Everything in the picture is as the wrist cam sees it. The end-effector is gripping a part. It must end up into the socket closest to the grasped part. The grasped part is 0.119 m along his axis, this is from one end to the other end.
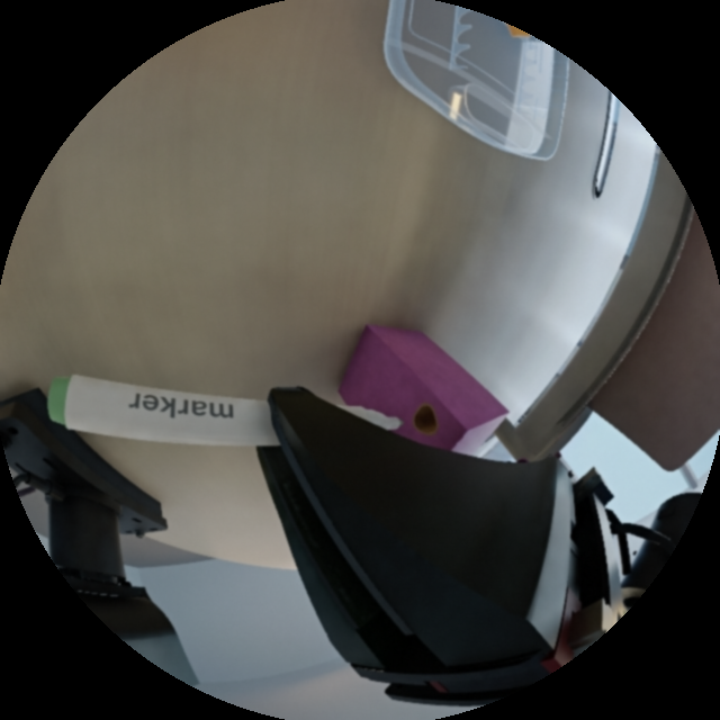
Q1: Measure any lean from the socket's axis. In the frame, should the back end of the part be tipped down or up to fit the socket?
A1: down
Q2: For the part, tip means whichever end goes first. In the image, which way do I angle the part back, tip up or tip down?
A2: Tip up
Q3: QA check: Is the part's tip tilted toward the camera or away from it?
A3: The tip is tilted 8° away from the camera.
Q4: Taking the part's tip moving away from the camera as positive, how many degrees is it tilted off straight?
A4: 8°
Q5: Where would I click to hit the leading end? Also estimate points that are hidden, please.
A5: (402, 422)
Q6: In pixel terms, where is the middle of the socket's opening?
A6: (425, 420)
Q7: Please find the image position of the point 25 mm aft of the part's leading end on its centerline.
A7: (359, 424)
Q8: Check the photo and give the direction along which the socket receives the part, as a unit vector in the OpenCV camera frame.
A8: [0.80, 0.01, 0.60]
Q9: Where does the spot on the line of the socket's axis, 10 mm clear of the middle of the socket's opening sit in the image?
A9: (411, 423)
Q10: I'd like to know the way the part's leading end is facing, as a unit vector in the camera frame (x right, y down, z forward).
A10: [0.73, 0.15, 0.66]
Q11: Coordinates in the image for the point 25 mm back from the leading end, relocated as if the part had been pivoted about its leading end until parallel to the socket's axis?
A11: (354, 432)
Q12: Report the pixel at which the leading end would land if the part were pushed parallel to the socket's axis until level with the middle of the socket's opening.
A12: (423, 417)
